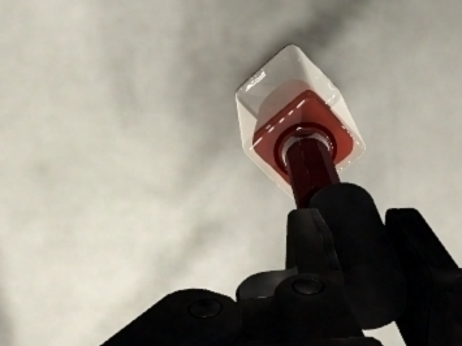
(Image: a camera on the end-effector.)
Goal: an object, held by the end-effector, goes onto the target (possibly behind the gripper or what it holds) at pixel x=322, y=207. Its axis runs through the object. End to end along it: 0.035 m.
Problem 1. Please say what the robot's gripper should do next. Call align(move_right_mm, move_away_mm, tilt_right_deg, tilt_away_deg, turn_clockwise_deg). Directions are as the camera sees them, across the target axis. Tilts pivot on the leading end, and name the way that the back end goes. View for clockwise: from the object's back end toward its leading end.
align(-3.8, 0.0, 0, 1, 0)
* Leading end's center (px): (340, 212)
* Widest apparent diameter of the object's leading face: 70 px
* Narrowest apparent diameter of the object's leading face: 59 px
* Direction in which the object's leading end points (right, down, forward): [-0.02, -0.45, 0.89]
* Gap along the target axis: 4.3 mm
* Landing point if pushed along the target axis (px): (337, 203)
